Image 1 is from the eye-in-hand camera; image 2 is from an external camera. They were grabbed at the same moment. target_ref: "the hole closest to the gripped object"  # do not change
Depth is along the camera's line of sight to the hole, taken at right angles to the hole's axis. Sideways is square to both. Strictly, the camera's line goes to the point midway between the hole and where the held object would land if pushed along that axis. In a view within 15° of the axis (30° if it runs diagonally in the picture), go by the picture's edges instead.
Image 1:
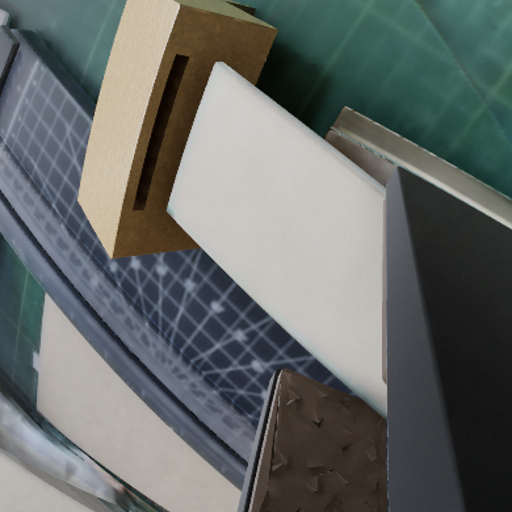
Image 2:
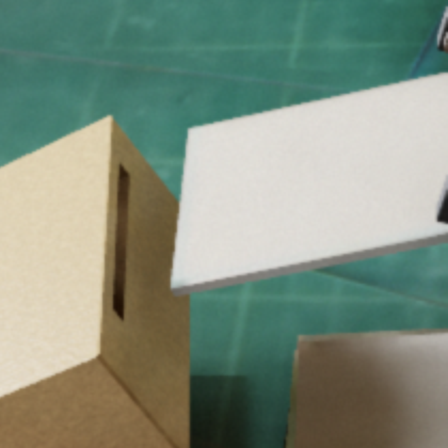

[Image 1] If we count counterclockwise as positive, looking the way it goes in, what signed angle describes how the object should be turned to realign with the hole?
-5°
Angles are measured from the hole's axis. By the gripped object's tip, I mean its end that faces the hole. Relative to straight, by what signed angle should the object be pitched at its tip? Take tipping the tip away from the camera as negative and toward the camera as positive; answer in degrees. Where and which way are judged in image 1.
-12°
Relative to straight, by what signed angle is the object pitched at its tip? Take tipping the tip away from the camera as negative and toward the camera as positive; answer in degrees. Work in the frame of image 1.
+12°
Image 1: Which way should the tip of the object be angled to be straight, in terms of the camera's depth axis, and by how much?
Away from the camera, 12°
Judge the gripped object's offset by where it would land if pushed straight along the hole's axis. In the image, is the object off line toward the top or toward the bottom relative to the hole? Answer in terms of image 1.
Toward the top
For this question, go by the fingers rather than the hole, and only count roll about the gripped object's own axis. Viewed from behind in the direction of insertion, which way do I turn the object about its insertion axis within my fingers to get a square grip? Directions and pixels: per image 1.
Clockwise
